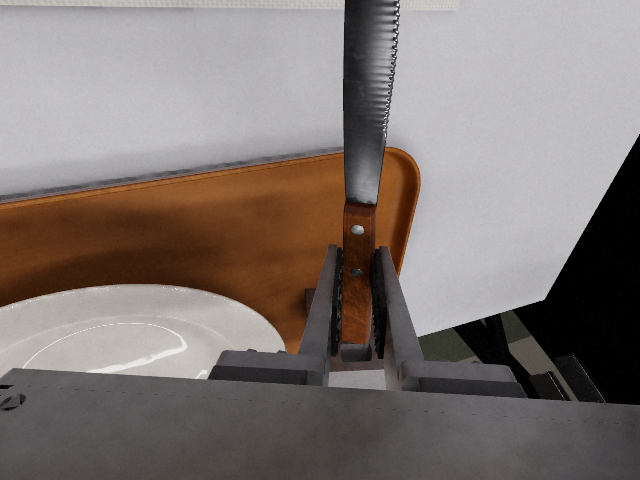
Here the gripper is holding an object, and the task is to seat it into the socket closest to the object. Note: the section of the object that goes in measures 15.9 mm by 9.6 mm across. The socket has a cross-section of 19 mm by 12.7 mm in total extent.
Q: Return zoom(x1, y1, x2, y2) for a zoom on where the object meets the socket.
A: zoom(300, 240, 420, 360)
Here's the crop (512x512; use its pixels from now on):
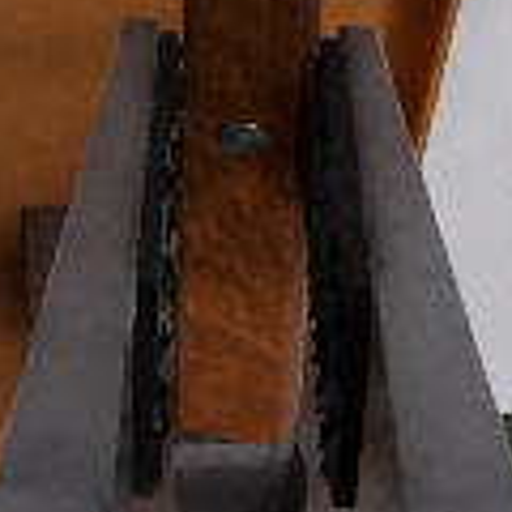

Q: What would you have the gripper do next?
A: Swing the object's rear end 3° to the right and 6° away from the viewer, pivoting on its leading end. Roll it 17° anticlockwise, as seen from its rear end. Shift the object 1.5 mm to the right. Then guide it straight in.

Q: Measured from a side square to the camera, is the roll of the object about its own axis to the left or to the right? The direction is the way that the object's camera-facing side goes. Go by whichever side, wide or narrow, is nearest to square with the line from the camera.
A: Left

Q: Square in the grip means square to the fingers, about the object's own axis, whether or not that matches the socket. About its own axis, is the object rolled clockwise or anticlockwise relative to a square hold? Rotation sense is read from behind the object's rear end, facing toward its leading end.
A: Clockwise
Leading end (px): (238, 413)
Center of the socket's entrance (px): (241, 480)
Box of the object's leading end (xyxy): [176, 374, 299, 454]
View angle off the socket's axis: 37°
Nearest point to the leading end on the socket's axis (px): (250, 412)
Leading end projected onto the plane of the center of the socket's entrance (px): (230, 481)
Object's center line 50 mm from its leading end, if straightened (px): (272, 140)
